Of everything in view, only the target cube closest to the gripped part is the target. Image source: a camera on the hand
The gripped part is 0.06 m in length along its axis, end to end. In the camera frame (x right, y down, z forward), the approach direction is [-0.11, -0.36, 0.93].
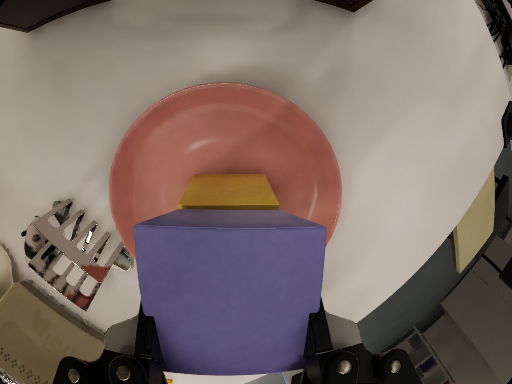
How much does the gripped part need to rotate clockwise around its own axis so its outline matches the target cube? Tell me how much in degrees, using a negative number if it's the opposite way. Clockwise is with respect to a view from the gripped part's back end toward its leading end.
-1
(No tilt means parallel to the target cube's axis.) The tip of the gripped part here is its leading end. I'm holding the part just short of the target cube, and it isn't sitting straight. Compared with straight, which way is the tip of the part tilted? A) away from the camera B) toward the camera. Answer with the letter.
A
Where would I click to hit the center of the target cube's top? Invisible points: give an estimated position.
(229, 248)
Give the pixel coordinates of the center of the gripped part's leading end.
(229, 260)
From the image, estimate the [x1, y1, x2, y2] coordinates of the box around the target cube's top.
[176, 204, 280, 282]
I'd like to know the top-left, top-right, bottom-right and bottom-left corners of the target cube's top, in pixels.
(176, 204), (280, 204), (272, 280), (188, 282)
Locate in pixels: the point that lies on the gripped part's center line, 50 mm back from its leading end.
(230, 302)
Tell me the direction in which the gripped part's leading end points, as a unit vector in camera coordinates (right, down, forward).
[-0.12, 0.00, 0.99]
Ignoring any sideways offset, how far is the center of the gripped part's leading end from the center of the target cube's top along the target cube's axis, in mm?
12.8 mm
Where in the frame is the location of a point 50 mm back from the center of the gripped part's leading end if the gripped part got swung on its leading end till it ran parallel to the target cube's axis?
(232, 335)
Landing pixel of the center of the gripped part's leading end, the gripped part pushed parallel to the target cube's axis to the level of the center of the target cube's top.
(229, 247)
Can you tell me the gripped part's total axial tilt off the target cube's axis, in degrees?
21 deg
